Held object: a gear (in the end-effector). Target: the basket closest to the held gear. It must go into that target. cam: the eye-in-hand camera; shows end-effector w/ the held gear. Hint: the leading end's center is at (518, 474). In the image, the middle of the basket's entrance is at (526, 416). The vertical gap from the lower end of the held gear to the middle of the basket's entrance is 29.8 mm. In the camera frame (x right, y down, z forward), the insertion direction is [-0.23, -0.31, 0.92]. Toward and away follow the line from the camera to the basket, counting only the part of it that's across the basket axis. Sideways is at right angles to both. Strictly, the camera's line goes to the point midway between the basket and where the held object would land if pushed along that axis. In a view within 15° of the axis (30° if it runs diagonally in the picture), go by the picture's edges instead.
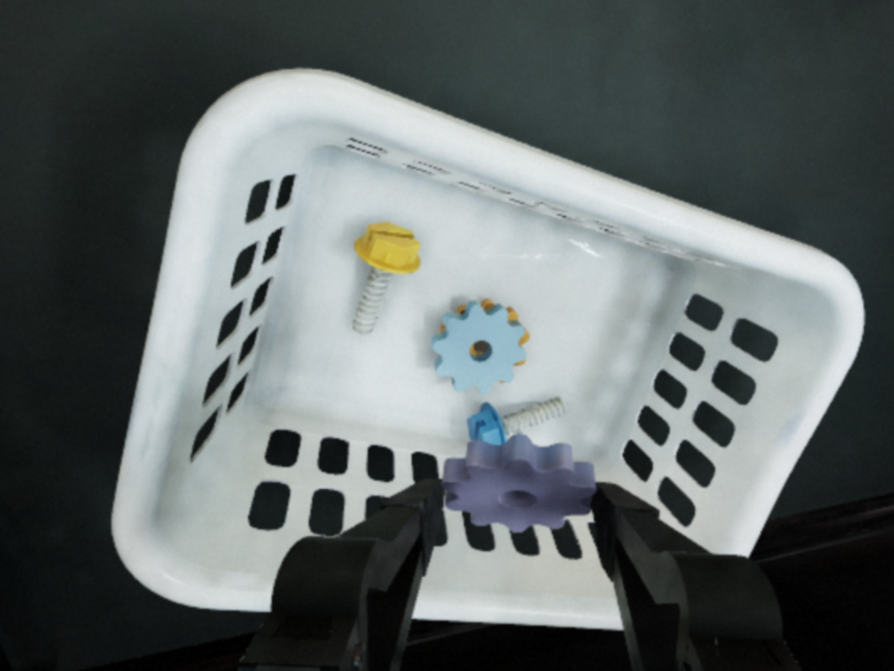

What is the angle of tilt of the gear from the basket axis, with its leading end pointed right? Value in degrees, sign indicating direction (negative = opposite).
23
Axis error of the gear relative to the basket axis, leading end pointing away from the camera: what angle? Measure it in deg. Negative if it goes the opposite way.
-18
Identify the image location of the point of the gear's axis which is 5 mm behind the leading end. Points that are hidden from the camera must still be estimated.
(518, 488)
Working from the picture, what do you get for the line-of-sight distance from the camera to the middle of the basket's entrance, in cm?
22.6 cm
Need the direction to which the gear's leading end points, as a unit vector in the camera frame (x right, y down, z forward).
[0.05, -0.68, 0.73]
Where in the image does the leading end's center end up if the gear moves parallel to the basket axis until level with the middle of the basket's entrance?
(498, 428)
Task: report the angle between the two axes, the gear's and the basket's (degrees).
29°
